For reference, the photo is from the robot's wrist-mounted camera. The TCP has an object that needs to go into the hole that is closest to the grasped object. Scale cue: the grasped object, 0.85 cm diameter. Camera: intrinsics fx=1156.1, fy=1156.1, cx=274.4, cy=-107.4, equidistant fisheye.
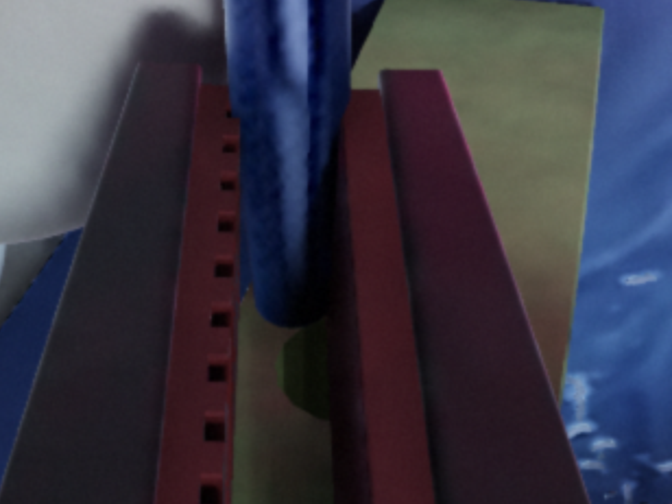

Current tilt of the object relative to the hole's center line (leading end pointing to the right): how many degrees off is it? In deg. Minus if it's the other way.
0.7
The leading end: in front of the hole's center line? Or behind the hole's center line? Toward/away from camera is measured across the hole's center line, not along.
In front
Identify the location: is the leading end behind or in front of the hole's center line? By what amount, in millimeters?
In front, 2 mm
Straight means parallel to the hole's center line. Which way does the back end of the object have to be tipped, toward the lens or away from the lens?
Toward the lens
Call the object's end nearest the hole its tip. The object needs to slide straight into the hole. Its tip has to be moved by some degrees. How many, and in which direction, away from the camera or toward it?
2.8 degrees, away from the camera.
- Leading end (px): (294, 311)
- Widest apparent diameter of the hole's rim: 155 px
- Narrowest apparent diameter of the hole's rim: 107 px
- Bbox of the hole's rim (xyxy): [276, 316, 430, 423]
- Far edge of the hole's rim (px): (352, 315)
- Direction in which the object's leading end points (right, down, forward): [0.03, 0.94, 0.33]
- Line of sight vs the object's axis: 50.1°
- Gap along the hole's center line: 9 mm
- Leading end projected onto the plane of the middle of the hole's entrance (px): (295, 386)
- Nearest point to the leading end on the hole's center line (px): (356, 292)
